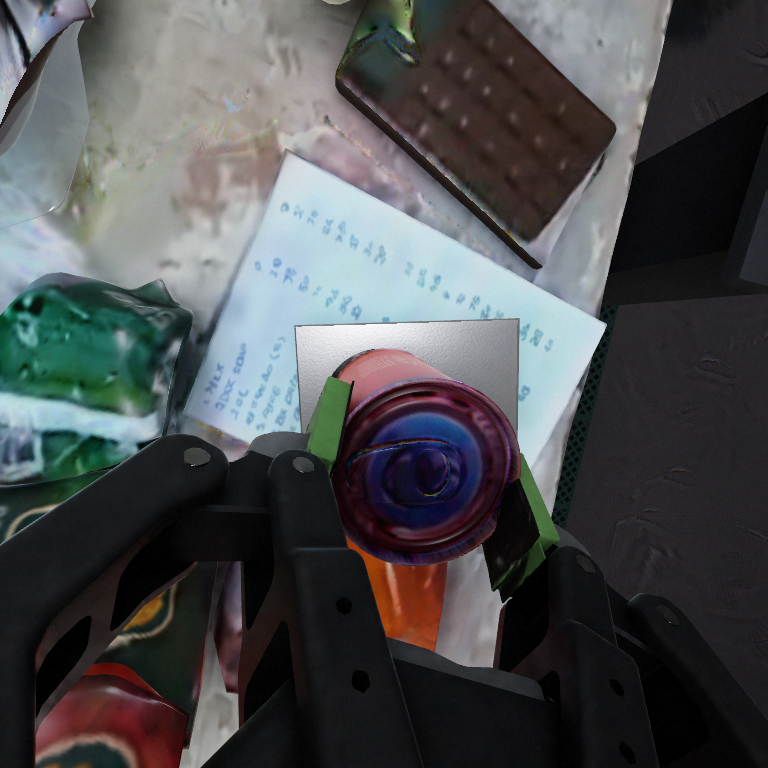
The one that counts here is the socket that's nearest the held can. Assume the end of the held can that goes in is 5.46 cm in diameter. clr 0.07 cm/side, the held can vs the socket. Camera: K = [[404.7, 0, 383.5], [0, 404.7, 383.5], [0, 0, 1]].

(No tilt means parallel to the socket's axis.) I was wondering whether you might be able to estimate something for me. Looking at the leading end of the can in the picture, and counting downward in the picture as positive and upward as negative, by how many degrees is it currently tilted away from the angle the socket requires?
-2°
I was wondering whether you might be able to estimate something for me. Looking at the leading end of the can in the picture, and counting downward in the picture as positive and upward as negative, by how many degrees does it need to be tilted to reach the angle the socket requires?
+2°
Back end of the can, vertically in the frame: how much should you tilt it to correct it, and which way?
2°, up
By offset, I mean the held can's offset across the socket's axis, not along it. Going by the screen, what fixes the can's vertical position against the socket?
Bring it lower
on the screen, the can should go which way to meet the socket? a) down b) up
a
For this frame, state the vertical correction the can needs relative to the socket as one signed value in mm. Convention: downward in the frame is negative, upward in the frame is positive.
-1 mm
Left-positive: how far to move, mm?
3 mm
